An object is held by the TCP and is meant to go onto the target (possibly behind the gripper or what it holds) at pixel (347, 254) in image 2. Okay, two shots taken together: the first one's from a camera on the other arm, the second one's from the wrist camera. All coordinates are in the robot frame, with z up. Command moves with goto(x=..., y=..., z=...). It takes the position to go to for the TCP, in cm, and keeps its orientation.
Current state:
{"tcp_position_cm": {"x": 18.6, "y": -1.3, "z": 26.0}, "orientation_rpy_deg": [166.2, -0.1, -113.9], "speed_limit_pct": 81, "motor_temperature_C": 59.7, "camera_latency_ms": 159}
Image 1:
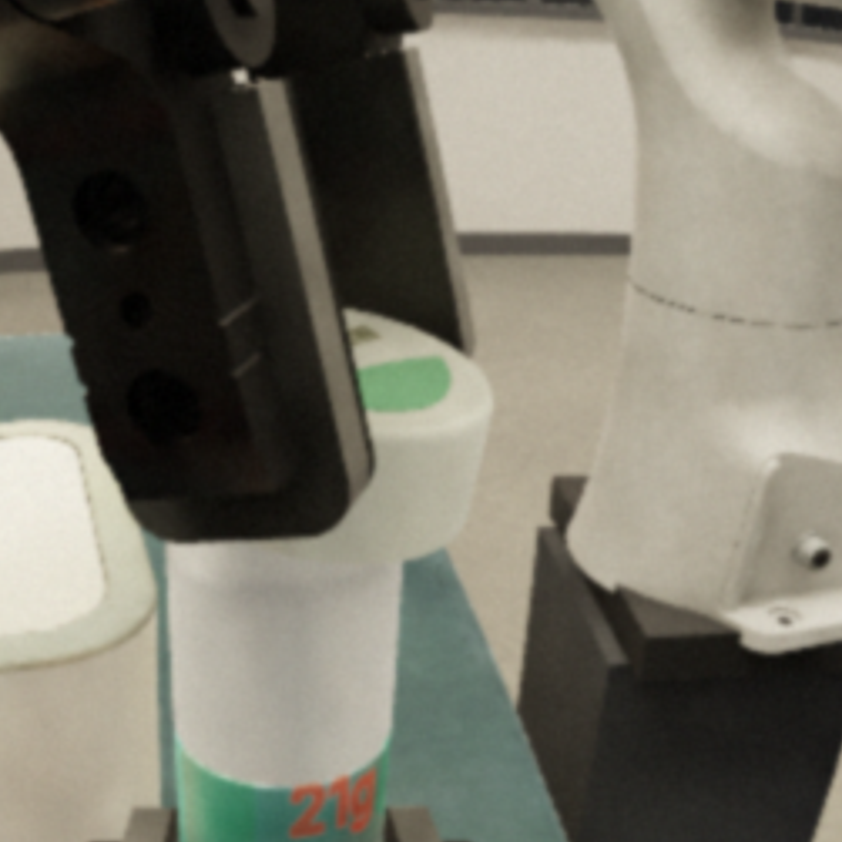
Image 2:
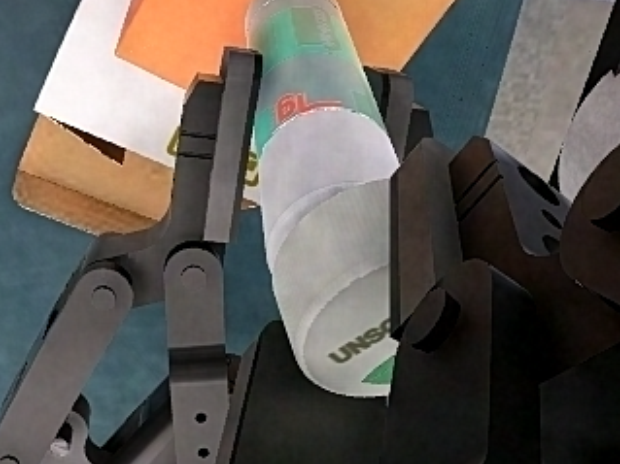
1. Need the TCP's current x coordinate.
18.6
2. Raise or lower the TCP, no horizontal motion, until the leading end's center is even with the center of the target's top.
goto(x=18.6, y=-1.3, z=25.6)
